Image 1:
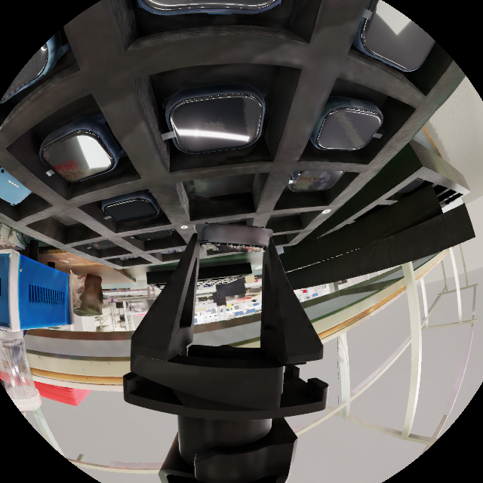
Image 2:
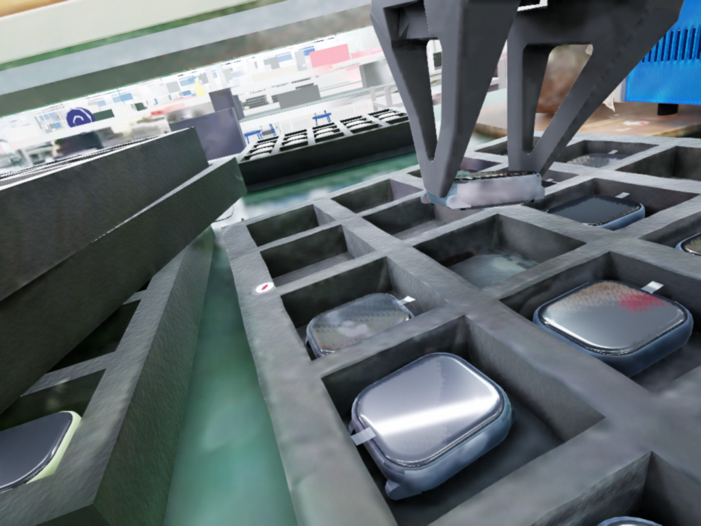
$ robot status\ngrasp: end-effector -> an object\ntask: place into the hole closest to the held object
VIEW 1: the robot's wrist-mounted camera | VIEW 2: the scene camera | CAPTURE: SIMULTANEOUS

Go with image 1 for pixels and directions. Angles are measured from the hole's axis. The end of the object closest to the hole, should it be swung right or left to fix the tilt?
It should be swung left.
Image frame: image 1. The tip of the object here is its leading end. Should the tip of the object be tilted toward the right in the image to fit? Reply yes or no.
no
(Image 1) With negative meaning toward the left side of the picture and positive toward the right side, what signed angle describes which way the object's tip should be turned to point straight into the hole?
-12°
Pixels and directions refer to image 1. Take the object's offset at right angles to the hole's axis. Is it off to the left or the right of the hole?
right
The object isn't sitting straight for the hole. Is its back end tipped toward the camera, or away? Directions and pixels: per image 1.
Away
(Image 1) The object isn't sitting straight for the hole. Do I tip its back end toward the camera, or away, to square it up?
Toward
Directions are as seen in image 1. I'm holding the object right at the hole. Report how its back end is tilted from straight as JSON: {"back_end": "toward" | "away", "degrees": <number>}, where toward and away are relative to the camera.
{"back_end": "away", "degrees": 6}
